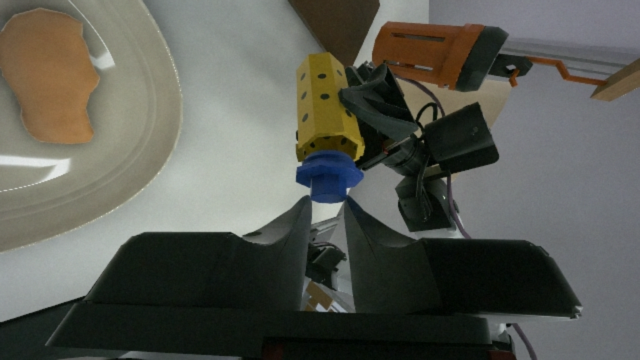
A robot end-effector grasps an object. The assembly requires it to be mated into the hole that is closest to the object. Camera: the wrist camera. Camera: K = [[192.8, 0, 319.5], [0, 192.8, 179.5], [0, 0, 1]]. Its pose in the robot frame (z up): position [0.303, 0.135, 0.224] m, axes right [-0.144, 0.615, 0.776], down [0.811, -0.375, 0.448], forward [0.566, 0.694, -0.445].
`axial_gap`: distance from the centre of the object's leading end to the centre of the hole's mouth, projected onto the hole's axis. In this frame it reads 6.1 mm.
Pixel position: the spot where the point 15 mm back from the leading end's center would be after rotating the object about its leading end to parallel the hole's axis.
[330, 178]
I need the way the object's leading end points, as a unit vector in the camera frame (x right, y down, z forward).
[0.03, -0.93, 0.36]
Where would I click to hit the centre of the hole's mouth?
[330, 154]
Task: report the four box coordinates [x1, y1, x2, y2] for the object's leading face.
[304, 149, 353, 171]
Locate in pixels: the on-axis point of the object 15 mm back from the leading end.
[328, 180]
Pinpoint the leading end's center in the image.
[328, 161]
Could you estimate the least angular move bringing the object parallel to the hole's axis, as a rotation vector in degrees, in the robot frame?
[-4, -9, -6]
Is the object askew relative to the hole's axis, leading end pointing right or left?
Right
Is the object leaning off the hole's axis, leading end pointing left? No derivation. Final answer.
No
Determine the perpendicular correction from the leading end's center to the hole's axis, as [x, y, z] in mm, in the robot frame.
[-0.5, 1.3, 1.5]
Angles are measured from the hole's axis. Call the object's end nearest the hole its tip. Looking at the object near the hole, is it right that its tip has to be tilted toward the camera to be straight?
No
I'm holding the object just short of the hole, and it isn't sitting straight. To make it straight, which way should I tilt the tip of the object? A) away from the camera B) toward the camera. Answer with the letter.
A
